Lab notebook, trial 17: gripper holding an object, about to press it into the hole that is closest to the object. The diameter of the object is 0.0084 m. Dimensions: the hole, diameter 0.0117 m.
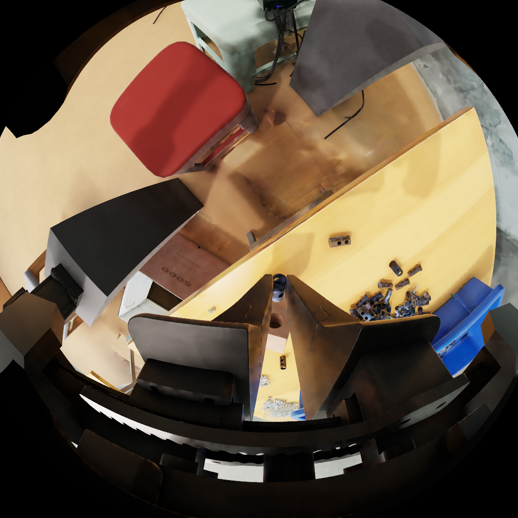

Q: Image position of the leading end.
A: [276, 296]

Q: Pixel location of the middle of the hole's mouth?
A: [274, 320]

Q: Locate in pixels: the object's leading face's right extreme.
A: [283, 297]

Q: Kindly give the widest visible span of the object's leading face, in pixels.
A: 14 px

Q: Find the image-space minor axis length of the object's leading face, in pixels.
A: 12 px

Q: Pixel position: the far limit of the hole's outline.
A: [275, 312]

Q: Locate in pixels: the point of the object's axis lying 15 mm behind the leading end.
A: [278, 282]

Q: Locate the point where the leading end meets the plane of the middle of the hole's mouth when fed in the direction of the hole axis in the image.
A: [275, 309]

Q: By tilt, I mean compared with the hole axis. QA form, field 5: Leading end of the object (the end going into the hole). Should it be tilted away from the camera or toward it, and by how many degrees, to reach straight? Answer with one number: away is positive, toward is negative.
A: -8°

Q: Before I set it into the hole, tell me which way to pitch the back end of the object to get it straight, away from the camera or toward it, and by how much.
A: Away from the camera by 8°

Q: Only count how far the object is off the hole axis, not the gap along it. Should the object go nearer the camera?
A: Yes
